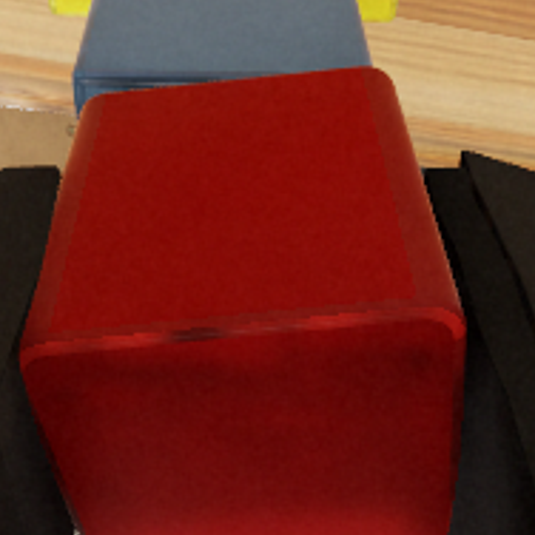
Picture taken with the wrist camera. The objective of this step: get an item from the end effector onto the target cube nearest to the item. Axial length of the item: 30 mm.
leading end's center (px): (250, 197)
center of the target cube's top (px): (223, 191)
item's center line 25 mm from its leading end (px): (256, 407)
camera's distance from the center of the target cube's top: 8.7 cm
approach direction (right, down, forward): [-0.03, -0.60, 0.80]
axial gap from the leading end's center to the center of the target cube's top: 1.6 mm
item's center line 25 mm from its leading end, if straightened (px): (256, 422)
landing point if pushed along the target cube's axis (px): (250, 186)
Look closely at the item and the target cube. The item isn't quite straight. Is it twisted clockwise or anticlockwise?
anticlockwise
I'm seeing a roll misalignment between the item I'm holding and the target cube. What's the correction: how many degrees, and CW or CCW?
8° CW
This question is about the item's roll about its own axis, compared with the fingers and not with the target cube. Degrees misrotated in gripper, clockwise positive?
-5°
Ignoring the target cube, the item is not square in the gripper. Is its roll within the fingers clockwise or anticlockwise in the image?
Anticlockwise
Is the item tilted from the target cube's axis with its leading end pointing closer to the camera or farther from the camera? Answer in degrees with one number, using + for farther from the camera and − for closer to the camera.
+4
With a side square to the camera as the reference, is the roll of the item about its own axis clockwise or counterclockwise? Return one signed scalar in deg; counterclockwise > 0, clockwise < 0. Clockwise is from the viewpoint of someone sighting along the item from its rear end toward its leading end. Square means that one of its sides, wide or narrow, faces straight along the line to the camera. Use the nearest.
+5
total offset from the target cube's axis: 2.9 mm
